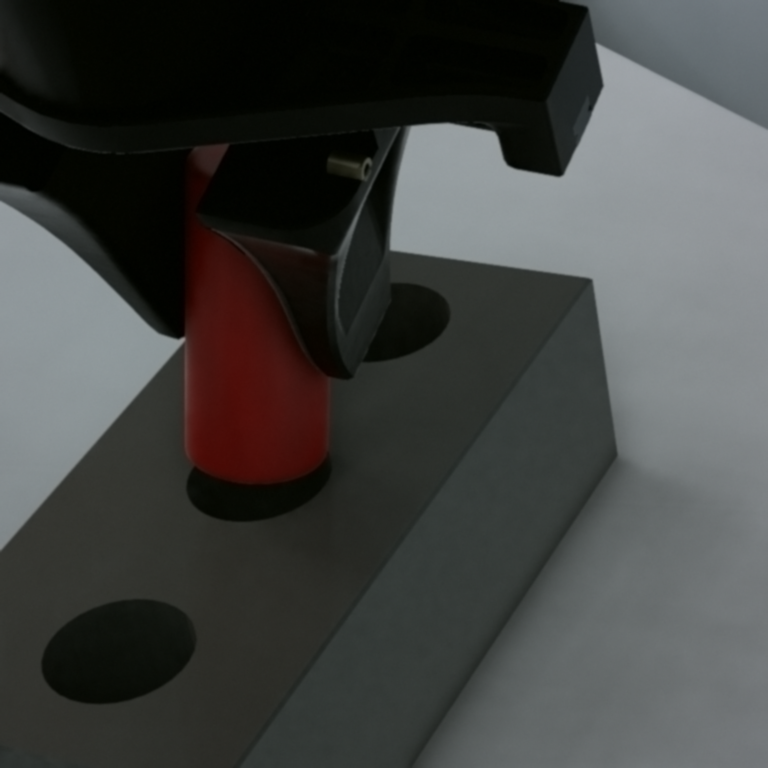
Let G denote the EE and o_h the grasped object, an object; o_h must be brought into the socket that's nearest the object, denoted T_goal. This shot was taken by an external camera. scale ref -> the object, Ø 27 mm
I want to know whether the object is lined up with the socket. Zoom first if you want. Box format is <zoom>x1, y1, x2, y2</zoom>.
<zoom>0, 170, 450, 620</zoom>
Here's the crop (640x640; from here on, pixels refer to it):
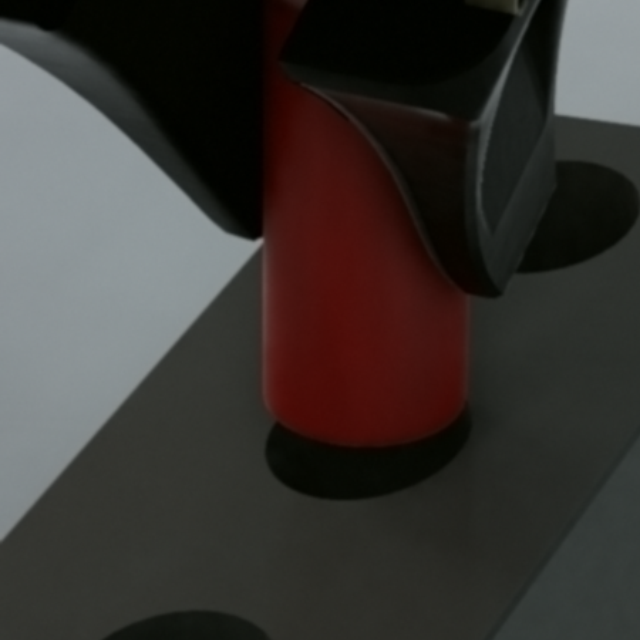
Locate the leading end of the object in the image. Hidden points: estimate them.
(364, 401)
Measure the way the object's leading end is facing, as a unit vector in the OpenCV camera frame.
[-0.03, 0.89, 0.45]
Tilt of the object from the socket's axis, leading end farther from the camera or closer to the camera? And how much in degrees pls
6.5° closer
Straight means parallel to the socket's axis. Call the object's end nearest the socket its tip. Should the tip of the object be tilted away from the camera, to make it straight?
Yes
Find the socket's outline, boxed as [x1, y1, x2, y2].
[264, 370, 472, 500]
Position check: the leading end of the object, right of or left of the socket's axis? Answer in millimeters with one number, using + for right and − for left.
0.5
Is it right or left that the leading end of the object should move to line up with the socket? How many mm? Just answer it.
0.5 mm left
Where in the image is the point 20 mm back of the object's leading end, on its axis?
(366, 266)
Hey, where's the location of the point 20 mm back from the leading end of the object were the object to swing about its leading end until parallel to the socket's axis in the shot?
(336, 279)
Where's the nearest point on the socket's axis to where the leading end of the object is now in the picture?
(360, 401)
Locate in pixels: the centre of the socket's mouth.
(368, 434)
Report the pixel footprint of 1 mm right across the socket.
7.5
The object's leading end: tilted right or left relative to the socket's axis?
Left
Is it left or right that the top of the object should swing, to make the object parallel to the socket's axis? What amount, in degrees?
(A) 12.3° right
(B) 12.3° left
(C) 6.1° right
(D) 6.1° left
B
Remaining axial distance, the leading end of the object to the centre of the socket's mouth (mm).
5.5 mm
